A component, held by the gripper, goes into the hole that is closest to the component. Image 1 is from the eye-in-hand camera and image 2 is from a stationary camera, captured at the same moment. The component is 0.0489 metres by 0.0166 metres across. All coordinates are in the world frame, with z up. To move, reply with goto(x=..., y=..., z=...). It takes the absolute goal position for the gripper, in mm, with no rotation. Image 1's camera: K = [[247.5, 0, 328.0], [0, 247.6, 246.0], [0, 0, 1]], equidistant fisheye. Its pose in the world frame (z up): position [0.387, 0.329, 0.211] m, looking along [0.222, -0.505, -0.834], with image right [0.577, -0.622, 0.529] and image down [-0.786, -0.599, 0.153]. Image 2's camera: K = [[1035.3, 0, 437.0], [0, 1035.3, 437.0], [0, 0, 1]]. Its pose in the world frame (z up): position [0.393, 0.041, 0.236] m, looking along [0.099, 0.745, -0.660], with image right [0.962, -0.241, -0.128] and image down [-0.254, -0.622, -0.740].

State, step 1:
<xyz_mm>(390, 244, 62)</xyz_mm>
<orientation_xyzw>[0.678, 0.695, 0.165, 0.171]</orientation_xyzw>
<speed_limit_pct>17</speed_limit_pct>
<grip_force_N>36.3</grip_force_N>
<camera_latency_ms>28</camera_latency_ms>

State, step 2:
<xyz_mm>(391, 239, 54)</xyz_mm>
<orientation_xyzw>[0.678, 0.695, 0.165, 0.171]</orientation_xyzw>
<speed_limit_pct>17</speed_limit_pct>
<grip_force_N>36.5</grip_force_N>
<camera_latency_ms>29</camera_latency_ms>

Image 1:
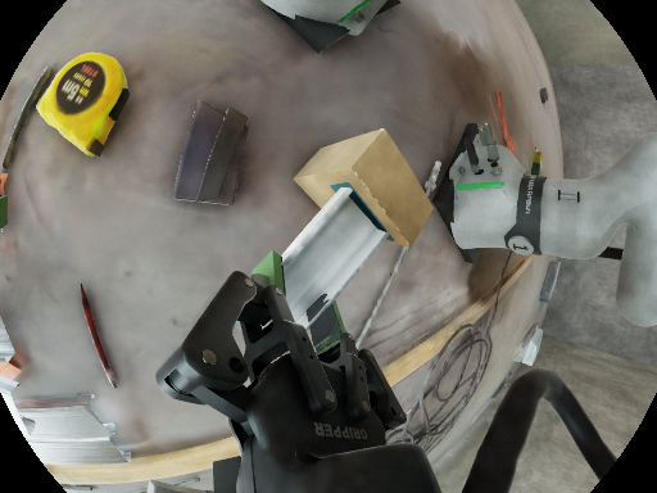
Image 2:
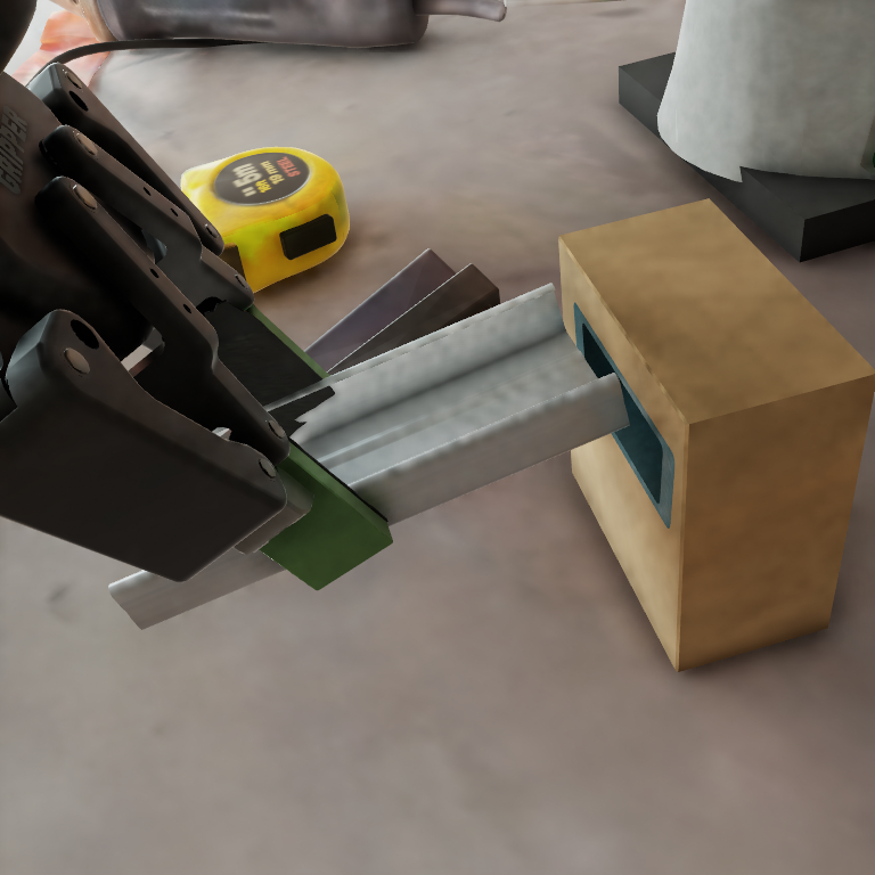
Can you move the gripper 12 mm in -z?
goto(x=391, y=239, z=42)

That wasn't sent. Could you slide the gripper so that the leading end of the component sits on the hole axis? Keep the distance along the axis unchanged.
goto(x=391, y=230, z=40)
